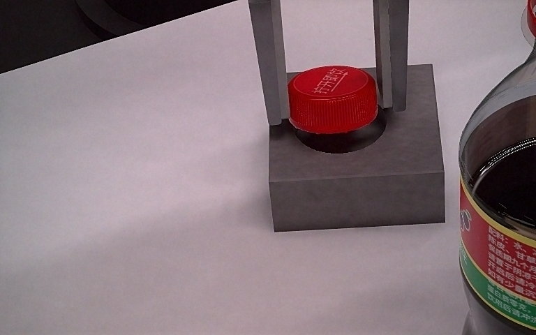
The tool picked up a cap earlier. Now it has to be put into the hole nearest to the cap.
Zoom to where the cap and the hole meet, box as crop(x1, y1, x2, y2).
crop(240, 20, 460, 240)
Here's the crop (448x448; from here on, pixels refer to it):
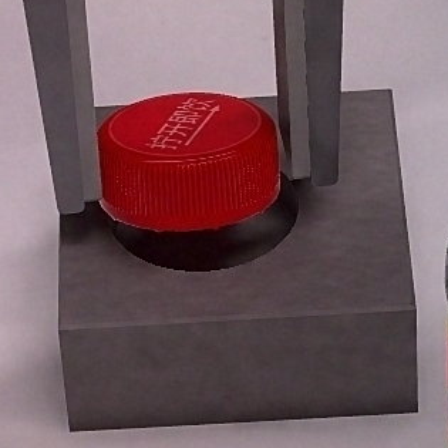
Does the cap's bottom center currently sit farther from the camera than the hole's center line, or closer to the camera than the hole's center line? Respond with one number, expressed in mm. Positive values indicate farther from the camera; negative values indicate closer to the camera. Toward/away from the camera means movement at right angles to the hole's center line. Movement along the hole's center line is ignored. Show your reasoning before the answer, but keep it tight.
Bottom at (189, 194), hole at (203, 208)
Gap along the axis ≈ 5.4 mm
Pushed straight in, it lands at (191, 219)
Its miss has a component of 10.2 px closer to the camera
Scale that way ≈ 3.91 px/mm
Offset = 10.2 / 3.91 = 2.6 mm
=> -2.6
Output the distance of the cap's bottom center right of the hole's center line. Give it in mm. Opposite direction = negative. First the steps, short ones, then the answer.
Bottom at (189, 194), hole at (203, 208)
Gap along the axis ≈ 5.4 mm
Pushed straight in, it lands at (191, 219)
Its miss has a component of 12.4 px left
Scale that way ≈ 6.06 px/mm
Offset = 12.4 / 6.06 = 2.0 mm
=> -2.0
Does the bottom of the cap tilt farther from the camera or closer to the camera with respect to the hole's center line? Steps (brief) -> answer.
If it were straight, the cap would be seen about 50° from end-on
It's seen about 65° from end-on
Its top leans 65 - 50 = 15° farther from the camera, so its bottom points closer to the camera
=> Closer
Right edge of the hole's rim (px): (298, 201)
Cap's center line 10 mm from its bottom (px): (185, 138)
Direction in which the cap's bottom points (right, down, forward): [0.08, 0.89, 0.45]
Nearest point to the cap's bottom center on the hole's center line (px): (201, 183)
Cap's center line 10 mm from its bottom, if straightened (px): (186, 146)
